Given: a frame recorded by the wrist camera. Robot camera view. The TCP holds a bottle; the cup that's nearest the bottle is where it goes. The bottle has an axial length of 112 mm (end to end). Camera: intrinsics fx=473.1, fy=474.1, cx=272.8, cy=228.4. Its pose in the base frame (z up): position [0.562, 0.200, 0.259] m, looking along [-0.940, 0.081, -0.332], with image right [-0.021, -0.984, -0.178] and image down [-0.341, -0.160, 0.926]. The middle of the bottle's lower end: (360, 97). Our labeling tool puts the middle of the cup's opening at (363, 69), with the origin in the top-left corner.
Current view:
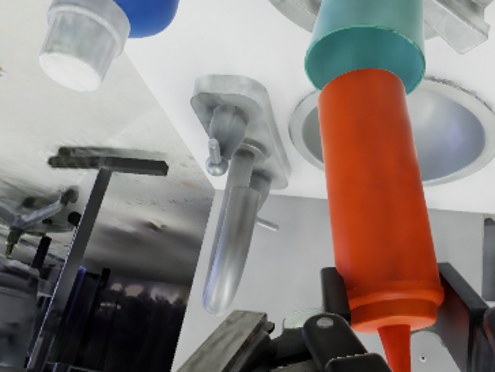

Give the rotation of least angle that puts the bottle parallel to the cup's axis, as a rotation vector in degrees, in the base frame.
[-13, -3, 0]
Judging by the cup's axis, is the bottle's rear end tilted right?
Yes
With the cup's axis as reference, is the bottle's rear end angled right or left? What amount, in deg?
13.0° right
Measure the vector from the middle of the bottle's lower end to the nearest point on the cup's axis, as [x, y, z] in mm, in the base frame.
[2.9, 0.6, 0.0]
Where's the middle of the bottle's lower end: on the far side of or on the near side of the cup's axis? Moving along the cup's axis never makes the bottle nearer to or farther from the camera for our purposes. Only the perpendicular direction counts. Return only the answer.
Far side
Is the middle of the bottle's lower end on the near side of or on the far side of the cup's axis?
Far side
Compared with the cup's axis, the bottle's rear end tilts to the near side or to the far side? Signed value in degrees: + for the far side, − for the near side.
-2.6
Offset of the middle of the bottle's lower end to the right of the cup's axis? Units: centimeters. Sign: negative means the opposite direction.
0.04
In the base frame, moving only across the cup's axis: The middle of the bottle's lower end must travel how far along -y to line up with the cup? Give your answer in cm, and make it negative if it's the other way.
-0.06
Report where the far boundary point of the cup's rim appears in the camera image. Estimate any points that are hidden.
(358, 104)
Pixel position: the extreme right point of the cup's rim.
(421, 75)
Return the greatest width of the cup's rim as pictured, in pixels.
116
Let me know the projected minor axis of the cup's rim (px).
77
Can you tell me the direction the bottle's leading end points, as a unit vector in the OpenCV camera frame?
[-0.04, -0.92, 0.40]
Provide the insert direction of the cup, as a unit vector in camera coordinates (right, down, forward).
[0.18, -0.93, 0.33]
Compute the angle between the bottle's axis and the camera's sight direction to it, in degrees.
52.4
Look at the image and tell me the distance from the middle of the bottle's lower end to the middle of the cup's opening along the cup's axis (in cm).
1.10
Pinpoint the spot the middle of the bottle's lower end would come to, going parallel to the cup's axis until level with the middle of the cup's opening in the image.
(363, 74)
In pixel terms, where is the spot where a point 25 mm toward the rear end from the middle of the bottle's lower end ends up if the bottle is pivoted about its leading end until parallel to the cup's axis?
(352, 150)
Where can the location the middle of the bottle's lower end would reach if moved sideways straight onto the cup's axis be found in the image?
(359, 92)
